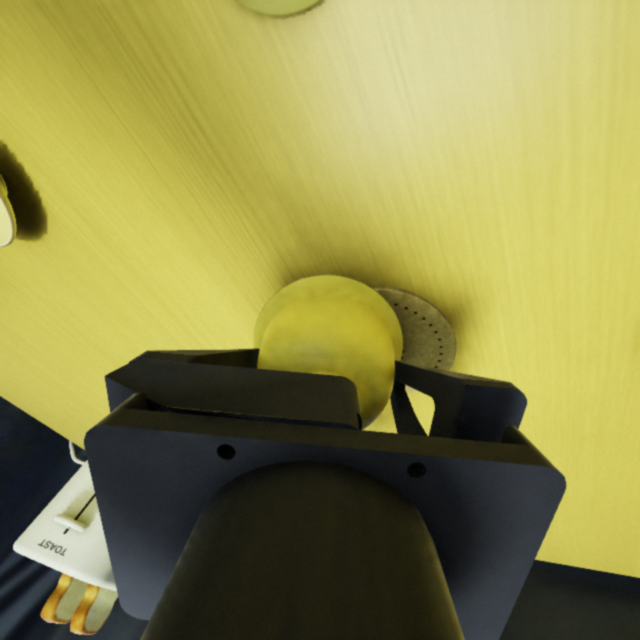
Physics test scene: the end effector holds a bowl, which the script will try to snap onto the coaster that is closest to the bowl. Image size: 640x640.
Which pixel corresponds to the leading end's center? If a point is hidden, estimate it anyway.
[327, 347]
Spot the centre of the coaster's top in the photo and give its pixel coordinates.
[377, 350]
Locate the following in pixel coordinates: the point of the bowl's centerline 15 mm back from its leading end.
[326, 359]
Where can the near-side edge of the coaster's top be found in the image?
[397, 291]
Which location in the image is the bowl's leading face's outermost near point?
[337, 274]
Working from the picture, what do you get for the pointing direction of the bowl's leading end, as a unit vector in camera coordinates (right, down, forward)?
[0.05, -0.37, 0.93]
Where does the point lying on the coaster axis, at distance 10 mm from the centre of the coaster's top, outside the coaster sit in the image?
[376, 361]
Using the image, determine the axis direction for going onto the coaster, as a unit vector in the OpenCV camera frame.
[0.27, -0.61, 0.74]
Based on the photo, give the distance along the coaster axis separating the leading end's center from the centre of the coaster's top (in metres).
0.0180 m
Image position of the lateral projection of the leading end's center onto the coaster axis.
[374, 370]
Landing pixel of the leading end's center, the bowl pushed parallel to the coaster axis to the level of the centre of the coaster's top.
[333, 328]
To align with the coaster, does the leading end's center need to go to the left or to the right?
Right
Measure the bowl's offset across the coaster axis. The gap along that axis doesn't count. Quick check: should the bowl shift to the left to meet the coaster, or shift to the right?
It should shift to the right.
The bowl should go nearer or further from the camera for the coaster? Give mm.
Further, 9.2 mm.
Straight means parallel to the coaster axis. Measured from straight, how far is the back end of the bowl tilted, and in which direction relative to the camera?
19°, toward the camera
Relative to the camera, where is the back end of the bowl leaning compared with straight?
Toward the camera
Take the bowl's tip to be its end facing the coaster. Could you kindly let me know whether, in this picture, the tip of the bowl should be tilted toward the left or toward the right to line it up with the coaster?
The tip should be tilted toward the right.
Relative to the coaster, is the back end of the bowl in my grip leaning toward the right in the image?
Yes
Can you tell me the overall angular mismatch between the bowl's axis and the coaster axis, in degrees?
21°
